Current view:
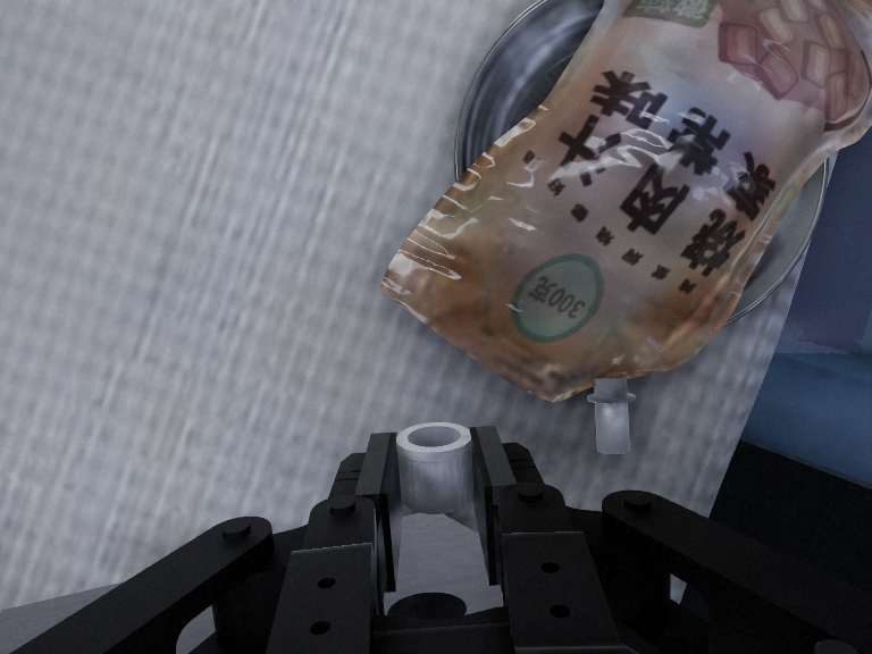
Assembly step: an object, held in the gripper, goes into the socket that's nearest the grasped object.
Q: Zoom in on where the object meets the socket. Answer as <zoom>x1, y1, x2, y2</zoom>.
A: <zoom>330, 350, 630, 650</zoom>
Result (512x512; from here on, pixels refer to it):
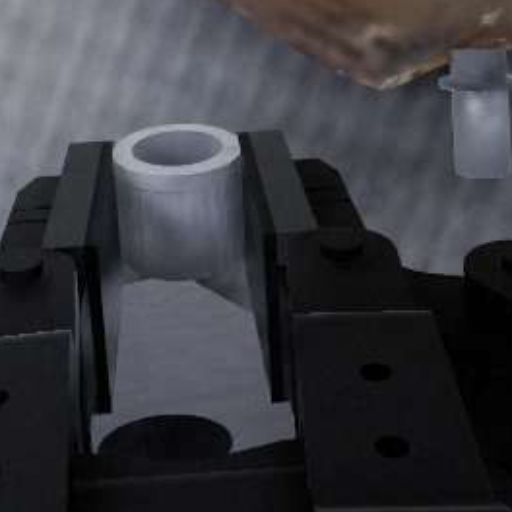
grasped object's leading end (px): (183, 251)
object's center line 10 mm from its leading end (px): (179, 189)
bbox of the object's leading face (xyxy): [120, 222, 245, 283]
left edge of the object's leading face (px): (120, 255)
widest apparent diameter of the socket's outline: 136 px
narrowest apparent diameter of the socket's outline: 65 px
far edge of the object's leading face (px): (180, 222)
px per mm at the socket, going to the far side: 3.3
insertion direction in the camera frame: [0.07, 1.00, 0.01]
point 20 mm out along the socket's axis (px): (155, 309)
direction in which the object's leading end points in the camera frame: [0.05, 0.98, 0.21]
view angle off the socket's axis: 64.2 degrees
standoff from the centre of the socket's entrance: 27.2 mm
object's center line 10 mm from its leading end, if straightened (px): (178, 184)
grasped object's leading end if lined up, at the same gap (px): (151, 260)
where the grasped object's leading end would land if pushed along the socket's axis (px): (196, 431)

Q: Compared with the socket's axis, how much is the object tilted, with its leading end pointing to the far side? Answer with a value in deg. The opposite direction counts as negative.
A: 11.6

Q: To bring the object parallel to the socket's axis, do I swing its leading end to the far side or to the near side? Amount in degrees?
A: 11.6 degrees to the near side

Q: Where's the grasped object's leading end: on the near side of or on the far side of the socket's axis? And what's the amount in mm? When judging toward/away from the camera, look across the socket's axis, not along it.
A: 3.3 mm to the far side

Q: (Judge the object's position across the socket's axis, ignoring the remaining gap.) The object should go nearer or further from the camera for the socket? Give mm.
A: Nearer, 3.3 mm.
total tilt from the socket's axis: 11.6 degrees
